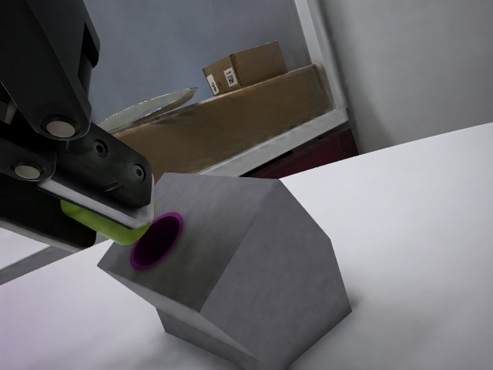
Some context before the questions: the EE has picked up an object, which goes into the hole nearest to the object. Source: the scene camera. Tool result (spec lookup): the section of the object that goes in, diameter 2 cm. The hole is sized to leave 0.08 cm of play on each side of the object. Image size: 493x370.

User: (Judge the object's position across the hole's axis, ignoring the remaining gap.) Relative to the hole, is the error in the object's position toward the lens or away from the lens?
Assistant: Away from the lens
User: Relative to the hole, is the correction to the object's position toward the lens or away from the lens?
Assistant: Toward the lens
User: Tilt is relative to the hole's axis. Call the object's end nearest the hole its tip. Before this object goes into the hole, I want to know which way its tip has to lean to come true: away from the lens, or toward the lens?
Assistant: Toward the lens
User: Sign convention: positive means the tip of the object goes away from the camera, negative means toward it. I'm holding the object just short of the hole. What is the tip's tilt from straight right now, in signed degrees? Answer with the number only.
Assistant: 9
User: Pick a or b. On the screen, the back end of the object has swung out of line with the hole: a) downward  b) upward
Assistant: a
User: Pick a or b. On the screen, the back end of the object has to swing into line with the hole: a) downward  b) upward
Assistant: b
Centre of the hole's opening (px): (156, 240)
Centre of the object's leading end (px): (134, 219)
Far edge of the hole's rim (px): (145, 231)
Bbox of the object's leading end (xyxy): [114, 194, 156, 245]
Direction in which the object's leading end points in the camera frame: [0.55, 0.49, 0.68]
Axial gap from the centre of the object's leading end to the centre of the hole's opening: 10.8 mm
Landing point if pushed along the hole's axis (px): (156, 236)
